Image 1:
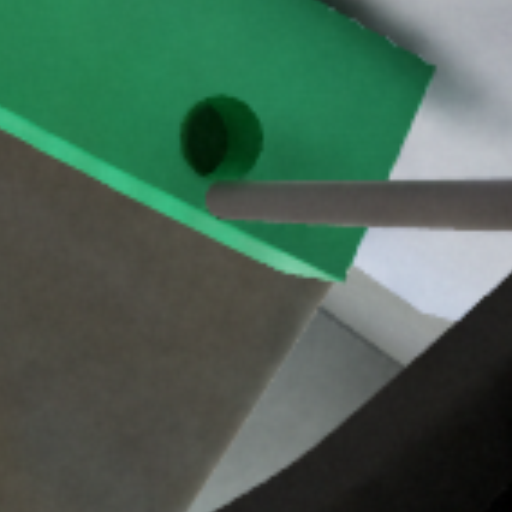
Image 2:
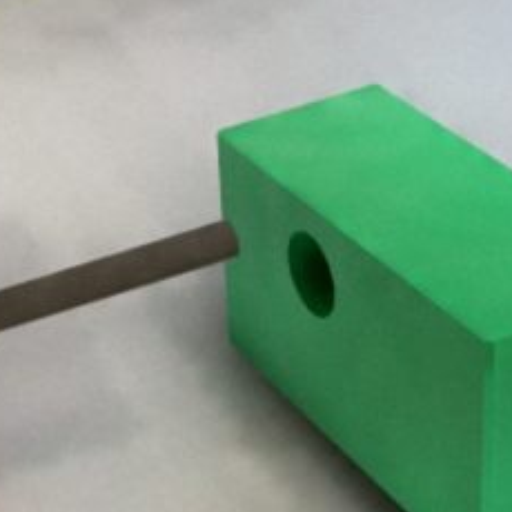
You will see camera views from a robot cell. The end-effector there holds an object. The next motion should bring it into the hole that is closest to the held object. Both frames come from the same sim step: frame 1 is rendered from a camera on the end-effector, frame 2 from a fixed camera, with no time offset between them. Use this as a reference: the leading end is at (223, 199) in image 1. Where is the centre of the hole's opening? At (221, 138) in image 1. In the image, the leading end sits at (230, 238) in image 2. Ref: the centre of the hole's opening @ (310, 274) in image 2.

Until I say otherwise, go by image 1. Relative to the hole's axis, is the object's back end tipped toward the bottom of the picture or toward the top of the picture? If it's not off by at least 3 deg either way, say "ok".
ok
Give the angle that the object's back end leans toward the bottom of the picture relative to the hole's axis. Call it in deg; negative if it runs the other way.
-1
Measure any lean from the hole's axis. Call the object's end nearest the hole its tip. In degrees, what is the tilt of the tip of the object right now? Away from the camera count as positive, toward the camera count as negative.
-6°
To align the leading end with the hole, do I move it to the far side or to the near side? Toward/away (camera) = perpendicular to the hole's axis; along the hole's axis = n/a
Far side
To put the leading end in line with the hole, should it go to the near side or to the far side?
Far side
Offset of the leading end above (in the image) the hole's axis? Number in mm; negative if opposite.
-7.0
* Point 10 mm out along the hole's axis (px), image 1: (250, 137)
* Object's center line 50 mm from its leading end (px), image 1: (474, 204)
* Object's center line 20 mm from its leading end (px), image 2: (58, 292)
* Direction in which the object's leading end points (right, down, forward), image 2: [0.95, -0.30, 0.12]
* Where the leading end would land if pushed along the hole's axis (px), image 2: (307, 214)
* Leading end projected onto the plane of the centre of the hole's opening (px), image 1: (197, 196)
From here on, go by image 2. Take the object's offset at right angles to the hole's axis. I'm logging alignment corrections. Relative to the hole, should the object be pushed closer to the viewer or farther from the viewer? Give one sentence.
It should be pushed farther from the viewer.
